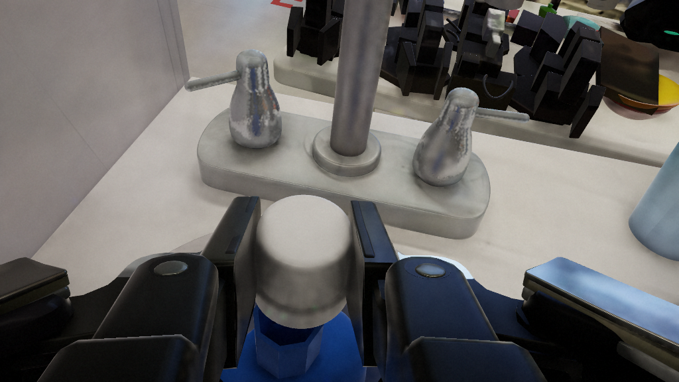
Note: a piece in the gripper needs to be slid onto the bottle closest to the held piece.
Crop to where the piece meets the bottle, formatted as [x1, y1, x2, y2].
[190, 180, 390, 380]
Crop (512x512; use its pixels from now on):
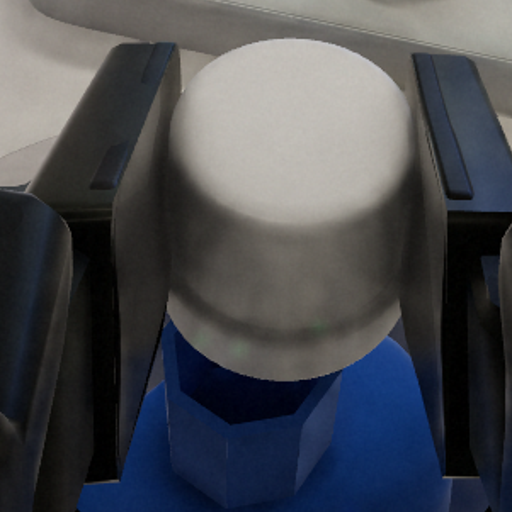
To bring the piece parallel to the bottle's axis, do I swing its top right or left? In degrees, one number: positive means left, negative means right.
0
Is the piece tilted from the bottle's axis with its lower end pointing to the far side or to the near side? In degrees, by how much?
1° to the far side
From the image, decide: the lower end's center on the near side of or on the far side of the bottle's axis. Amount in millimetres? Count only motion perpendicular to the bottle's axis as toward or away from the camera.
2 mm to the far side
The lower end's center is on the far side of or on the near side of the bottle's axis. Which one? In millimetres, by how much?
2 mm to the far side
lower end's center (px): (286, 264)
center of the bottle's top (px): (251, 349)
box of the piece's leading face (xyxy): [158, 163, 410, 382]
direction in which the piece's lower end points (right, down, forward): [-0.10, 0.69, 0.72]
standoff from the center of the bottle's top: 14 mm
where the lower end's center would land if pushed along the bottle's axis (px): (281, 334)
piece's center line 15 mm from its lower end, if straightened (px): (292, 175)
